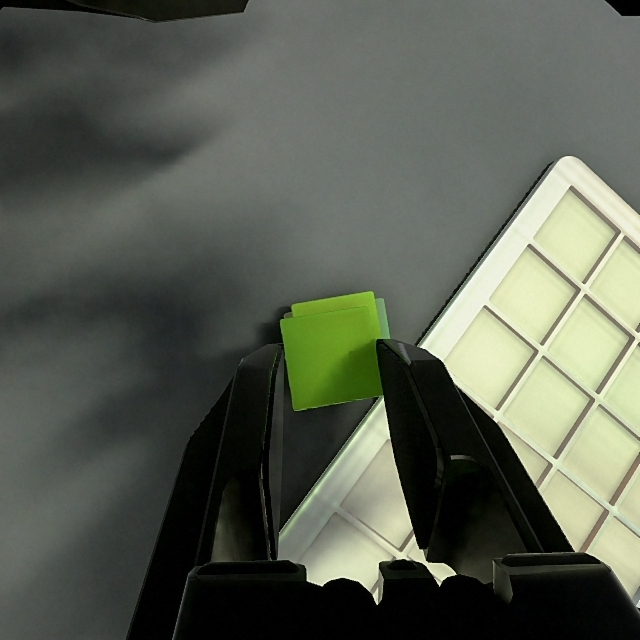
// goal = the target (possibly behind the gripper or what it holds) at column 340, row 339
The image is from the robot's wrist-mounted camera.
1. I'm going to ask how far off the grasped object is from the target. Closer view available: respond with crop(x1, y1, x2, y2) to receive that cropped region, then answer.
crop(220, 230, 450, 460)
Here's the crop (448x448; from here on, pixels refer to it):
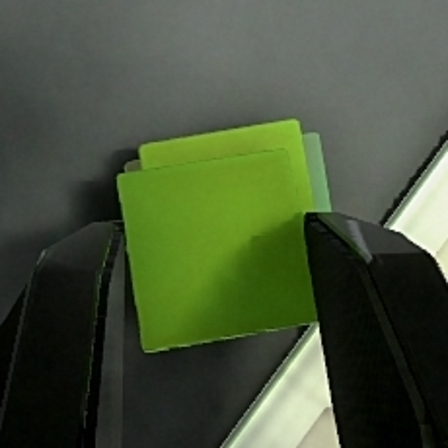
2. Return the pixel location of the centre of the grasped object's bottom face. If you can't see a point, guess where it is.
(217,249)
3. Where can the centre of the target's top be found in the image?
(234,212)
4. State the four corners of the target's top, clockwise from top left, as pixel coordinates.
(137,144), (298,116), (328,278), (167,312)
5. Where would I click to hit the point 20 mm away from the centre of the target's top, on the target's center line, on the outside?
(265,213)
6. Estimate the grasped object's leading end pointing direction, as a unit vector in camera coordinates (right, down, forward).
[-0.04, 0.32, 0.95]
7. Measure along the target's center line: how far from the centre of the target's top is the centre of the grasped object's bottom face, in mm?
Unclear when looking along the axis: about 2 to 15 mm. A side view would settle it.
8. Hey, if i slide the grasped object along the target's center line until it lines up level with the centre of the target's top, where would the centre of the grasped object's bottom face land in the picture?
(209,247)
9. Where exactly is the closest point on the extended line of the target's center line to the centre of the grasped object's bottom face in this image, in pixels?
(243,213)
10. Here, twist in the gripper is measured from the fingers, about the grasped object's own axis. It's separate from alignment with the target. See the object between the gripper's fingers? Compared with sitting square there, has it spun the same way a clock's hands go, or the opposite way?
It has spun the opposite way to a clock's hands, by 9°.
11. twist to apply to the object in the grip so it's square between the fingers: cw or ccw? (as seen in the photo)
cw
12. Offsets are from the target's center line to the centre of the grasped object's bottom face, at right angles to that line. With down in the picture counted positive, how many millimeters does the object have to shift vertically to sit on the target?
-5.5 mm
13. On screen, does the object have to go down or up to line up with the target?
Up
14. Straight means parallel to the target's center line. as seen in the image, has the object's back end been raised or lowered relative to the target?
it's been raised.
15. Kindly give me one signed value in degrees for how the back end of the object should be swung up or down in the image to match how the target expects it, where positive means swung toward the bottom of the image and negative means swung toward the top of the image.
+16°
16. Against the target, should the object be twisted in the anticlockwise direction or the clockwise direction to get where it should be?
anticlockwise
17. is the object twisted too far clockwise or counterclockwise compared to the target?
clockwise
